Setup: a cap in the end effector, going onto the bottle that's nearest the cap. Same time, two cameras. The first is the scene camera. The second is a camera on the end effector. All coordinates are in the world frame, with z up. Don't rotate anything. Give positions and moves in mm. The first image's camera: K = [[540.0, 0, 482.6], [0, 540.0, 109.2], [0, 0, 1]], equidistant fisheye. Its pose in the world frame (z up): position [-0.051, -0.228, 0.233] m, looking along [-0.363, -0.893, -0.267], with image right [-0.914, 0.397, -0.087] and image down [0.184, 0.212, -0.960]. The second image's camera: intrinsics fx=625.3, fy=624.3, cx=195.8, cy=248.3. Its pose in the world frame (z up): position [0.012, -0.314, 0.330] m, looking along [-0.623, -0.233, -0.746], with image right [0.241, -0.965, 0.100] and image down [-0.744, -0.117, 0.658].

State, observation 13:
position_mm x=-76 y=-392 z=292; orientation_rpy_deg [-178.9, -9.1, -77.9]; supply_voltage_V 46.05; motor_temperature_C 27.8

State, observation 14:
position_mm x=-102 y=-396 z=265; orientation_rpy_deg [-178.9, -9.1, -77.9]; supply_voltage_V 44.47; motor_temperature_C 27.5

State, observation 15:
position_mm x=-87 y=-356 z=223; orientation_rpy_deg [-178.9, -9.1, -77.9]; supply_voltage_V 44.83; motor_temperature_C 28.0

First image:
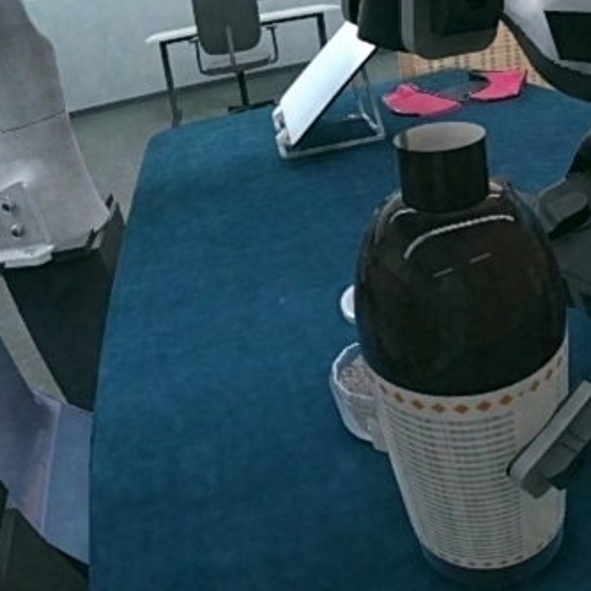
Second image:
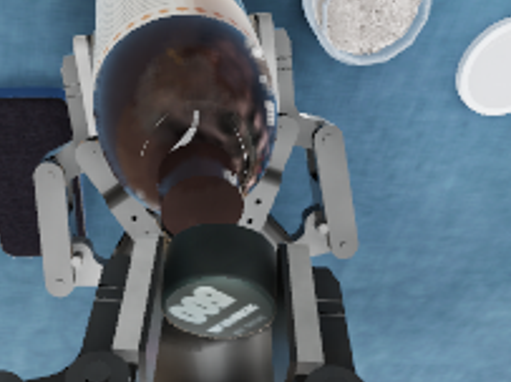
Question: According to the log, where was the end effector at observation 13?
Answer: x=-76 y=-392 z=292
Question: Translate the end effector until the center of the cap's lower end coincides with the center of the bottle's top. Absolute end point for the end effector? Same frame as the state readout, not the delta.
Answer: x=-91 y=-355 z=198
